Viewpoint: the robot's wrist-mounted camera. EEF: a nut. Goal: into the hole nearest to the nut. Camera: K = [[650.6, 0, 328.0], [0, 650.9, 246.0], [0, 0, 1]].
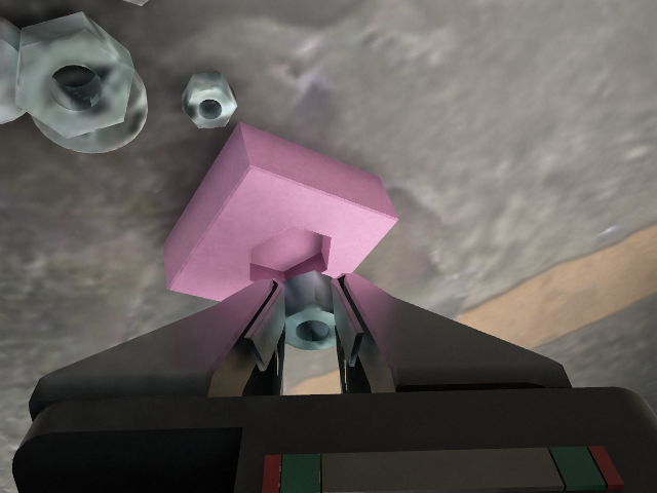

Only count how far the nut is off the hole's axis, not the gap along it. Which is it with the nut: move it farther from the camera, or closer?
Move it closer to the camera, 0.8 mm.
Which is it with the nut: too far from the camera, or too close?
Too far from the camera, 0.8 mm.
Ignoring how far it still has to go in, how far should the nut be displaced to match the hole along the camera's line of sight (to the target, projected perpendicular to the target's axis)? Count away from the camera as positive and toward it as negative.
-0.8 mm
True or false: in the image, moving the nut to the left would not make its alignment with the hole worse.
True
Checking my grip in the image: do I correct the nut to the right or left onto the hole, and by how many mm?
Left, 2.8 mm
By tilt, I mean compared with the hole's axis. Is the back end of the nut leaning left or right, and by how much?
Left, 11°
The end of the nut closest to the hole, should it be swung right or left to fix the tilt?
It should be swung left.
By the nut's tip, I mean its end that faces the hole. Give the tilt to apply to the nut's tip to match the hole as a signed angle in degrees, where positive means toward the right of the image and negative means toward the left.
-11°
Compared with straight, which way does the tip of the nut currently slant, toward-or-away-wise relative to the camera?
Away from the camera
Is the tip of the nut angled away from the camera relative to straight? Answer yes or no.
yes
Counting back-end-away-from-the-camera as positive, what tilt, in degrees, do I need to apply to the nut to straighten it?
2 degrees
